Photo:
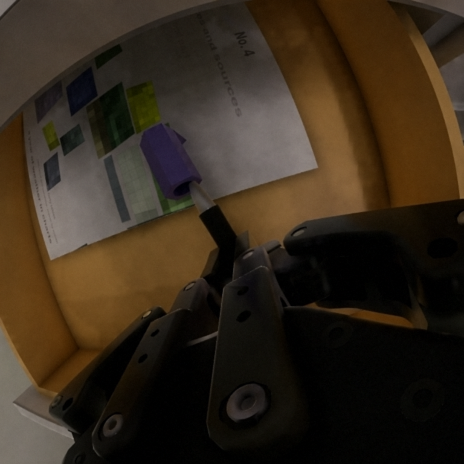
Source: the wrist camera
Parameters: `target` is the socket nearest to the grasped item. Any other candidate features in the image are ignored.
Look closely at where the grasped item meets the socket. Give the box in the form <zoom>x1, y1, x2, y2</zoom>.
<zoom>130, 150, 250, 270</zoom>
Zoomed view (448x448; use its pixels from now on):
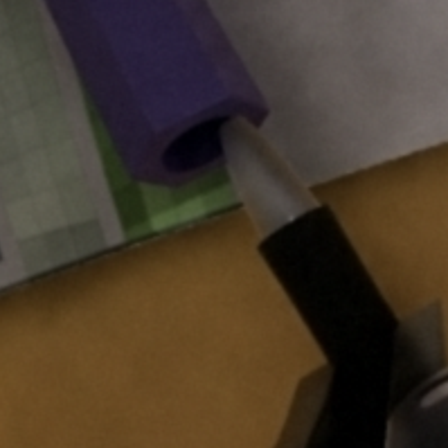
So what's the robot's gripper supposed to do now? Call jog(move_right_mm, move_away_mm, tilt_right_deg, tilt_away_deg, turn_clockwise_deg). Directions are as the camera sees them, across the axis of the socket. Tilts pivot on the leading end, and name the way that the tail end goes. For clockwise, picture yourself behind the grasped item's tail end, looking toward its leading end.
jog(-5.0, 4.8, -2, -14, 0)
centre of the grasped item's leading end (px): [229, 121]
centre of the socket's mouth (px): [201, 145]
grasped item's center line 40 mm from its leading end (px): [380, 368]
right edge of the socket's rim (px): [241, 123]
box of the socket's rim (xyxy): [161, 116, 241, 172]
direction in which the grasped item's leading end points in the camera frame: [-0.52, -0.85, -0.05]
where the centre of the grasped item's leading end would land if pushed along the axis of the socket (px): [225, 114]
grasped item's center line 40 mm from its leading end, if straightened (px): [373, 371]
